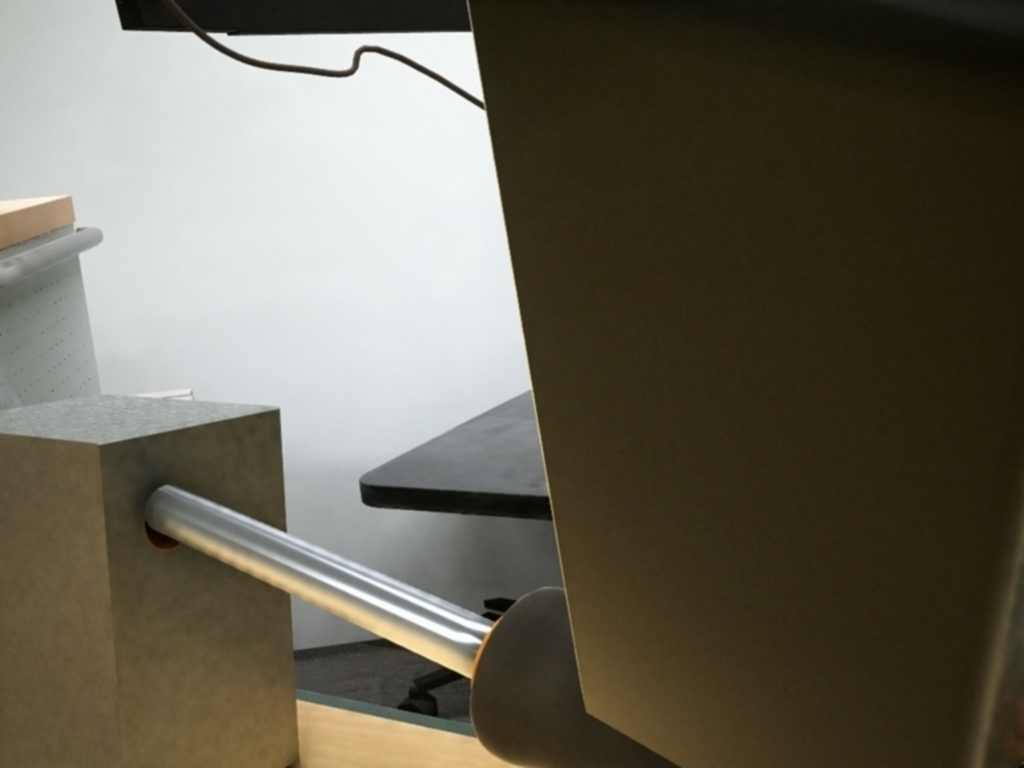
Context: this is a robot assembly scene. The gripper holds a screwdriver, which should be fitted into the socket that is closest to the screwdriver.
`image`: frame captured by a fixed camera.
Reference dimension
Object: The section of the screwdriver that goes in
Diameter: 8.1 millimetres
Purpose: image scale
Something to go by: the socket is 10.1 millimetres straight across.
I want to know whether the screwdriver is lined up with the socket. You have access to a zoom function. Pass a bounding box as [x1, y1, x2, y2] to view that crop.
[100, 400, 350, 650]
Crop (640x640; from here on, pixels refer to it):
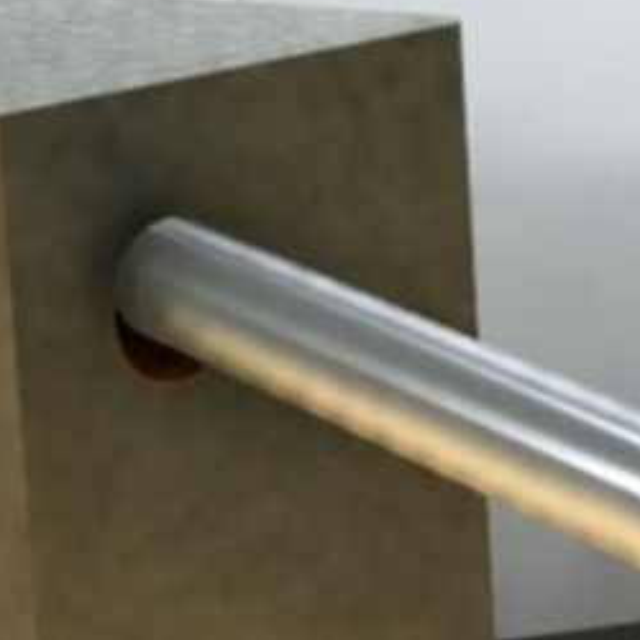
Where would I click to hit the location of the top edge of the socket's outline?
(189, 230)
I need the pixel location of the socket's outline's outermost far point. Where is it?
(232, 314)
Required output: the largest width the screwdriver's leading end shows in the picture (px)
124 px
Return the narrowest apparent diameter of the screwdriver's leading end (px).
94 px
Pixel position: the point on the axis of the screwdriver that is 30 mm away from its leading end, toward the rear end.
(464, 408)
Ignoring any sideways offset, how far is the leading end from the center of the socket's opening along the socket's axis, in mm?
2 mm
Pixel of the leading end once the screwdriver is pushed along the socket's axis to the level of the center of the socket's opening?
(136, 270)
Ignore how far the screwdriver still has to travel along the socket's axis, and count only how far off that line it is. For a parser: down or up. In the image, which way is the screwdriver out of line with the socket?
up
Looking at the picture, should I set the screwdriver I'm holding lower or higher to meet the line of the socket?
lower
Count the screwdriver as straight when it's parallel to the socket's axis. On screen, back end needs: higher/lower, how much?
Higher, 10°
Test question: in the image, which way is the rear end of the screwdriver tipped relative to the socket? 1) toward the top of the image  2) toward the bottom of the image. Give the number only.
2
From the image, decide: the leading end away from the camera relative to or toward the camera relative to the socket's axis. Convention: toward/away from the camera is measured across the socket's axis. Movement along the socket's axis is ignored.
Toward
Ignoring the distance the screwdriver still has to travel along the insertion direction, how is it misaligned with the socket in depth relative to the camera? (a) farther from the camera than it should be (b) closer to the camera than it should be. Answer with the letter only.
b
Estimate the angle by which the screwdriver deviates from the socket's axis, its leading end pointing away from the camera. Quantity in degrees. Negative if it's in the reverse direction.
+3
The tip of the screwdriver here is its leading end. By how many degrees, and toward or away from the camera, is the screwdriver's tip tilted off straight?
3 degrees, away from the camera.
